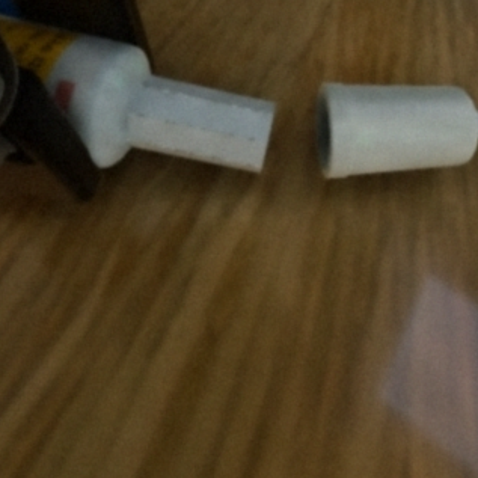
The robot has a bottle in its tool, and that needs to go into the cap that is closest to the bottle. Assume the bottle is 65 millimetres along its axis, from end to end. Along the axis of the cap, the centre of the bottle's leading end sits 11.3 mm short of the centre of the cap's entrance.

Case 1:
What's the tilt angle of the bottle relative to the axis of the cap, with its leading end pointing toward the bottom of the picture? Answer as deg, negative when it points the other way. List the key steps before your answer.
Leading end at [268, 138]
30 mm back along its center line: [124, 106]
If it were straight, that would be at [118, 143]
The difference has a component of 36.8 px toward the top of the picture
At about 4.94 px/mm, that's 36.8 / 4.94 = 7.4 mm
Its rear end leans asin(7.4 / 30) = 14° that way, so its leading end points toward the bottom of the picture
So: +14

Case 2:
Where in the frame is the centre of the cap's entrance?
[322, 130]

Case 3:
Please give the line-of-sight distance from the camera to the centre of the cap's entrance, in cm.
8.1 cm

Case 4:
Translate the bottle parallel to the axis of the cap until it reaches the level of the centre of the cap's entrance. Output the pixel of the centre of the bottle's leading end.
[321, 135]
